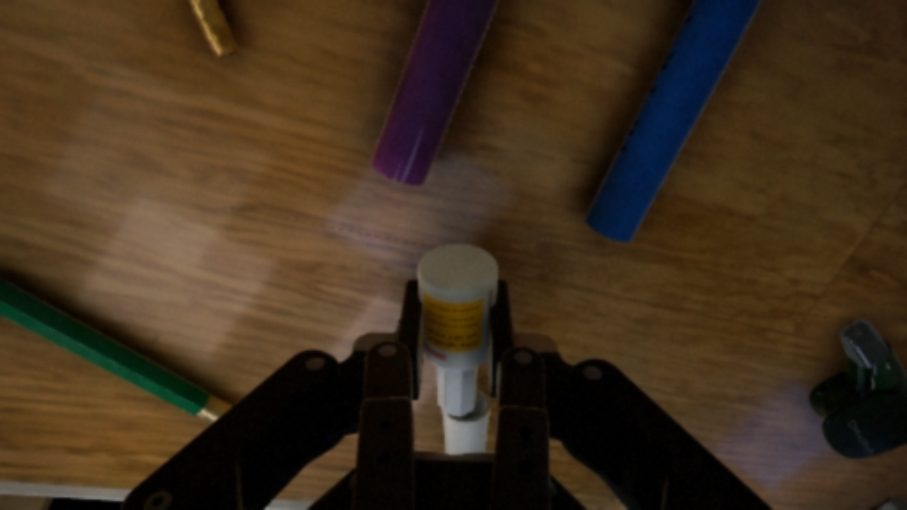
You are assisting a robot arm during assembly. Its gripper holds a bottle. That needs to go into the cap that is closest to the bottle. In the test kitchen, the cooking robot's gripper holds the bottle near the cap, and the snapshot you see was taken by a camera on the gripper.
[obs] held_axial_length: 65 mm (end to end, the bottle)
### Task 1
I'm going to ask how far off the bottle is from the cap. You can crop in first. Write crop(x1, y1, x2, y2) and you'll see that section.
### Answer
crop(340, 250, 570, 480)
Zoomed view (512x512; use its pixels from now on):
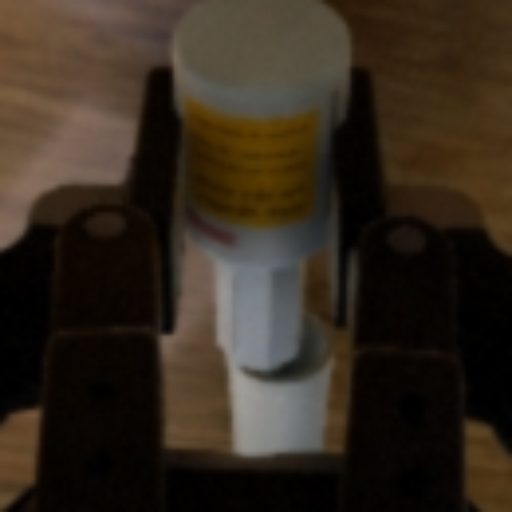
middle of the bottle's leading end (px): (260, 336)
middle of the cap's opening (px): (280, 342)
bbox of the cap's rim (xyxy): [234, 309, 325, 376]
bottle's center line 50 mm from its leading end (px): (261, 113)
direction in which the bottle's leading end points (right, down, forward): [0.00, 0.81, 0.58]
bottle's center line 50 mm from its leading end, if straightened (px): (261, 97)
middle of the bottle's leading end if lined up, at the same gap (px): (280, 307)
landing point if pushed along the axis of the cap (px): (260, 371)

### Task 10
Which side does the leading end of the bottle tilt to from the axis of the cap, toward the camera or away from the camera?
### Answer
away

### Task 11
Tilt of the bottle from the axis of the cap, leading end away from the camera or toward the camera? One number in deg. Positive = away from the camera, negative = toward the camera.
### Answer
5

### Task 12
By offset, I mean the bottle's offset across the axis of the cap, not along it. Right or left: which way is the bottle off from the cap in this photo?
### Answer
It's off to the left.

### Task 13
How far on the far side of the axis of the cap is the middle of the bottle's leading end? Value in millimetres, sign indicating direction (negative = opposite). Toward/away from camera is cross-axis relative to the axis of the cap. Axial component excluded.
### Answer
-7.0

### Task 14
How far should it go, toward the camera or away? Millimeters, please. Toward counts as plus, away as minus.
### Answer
-7.0 mm
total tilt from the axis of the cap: 5 degrees
